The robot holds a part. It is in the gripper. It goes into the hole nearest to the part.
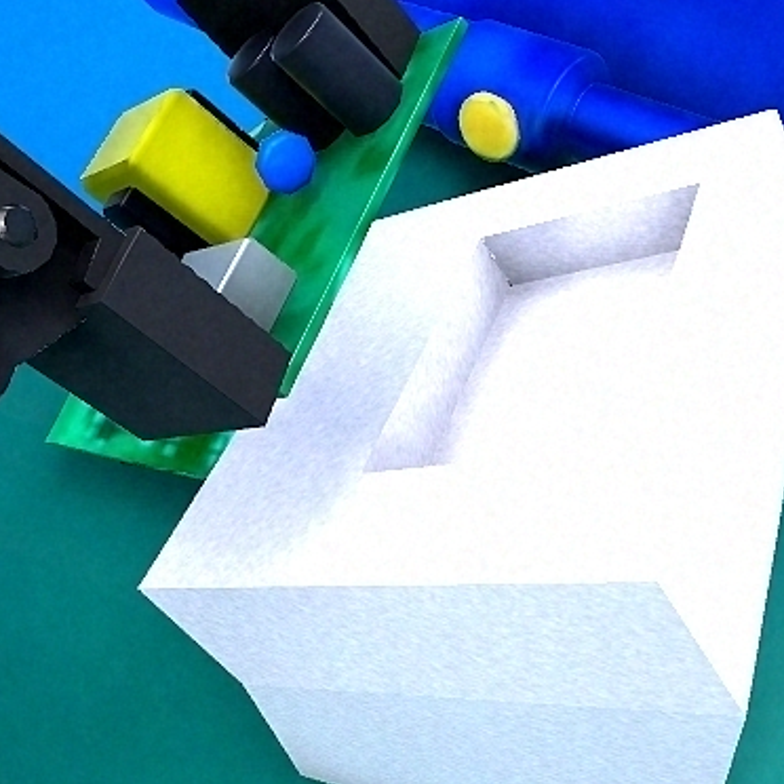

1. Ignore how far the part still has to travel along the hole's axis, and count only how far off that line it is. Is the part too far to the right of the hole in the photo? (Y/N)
N
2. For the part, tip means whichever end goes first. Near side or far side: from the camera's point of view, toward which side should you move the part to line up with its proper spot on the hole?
Far side
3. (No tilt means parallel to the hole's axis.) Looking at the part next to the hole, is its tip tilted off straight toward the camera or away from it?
Its tip is tilted off away from the camera.
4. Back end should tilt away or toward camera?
away
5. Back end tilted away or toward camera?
toward
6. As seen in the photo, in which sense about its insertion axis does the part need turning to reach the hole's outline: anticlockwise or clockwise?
anticlockwise
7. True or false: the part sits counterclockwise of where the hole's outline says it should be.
False.
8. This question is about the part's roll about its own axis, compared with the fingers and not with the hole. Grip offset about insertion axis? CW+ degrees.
+9°
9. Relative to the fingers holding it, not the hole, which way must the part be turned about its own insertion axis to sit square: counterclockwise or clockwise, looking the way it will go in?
Counterclockwise
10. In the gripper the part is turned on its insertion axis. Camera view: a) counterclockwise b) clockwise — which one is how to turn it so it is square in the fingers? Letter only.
a
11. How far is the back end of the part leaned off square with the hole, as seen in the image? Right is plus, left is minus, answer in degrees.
-13°
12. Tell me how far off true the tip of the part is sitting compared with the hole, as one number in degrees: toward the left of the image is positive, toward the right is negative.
-13°
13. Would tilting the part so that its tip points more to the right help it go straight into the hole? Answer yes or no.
no
